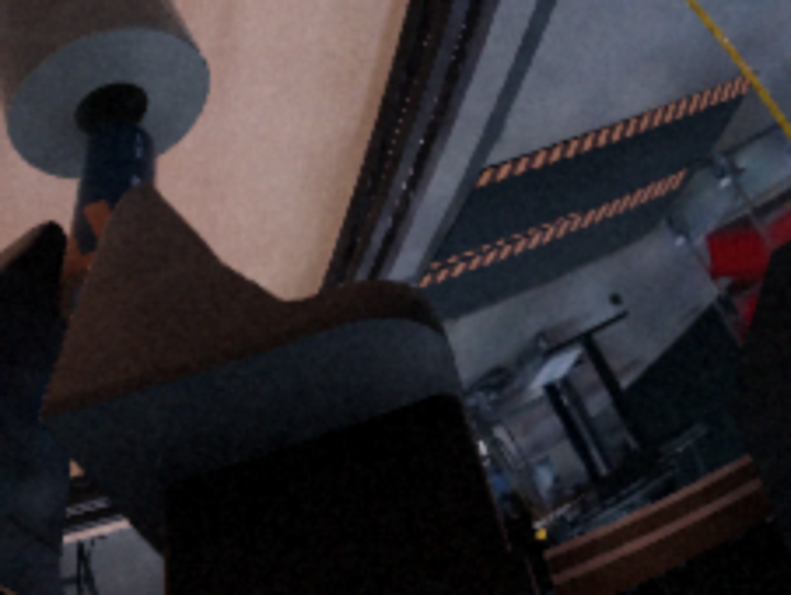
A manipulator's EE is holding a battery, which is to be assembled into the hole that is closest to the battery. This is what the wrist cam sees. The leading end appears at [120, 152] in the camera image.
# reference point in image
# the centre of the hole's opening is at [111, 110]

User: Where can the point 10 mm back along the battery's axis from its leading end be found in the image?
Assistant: [118, 176]
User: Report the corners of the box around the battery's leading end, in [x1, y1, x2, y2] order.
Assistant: [85, 120, 156, 183]
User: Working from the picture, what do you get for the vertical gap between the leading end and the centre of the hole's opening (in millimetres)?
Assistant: 4.2
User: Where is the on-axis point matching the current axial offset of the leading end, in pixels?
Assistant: [118, 126]
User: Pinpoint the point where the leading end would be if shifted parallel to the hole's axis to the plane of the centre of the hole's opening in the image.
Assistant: [114, 137]
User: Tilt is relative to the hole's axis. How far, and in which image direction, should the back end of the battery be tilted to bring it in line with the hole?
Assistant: 12° to the right
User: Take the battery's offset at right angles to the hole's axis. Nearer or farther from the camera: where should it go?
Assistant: nearer
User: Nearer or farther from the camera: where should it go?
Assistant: nearer
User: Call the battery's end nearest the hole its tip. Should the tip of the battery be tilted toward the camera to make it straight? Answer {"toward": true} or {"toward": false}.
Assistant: {"toward": true}
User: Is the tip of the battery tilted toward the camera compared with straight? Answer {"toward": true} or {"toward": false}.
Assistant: {"toward": false}
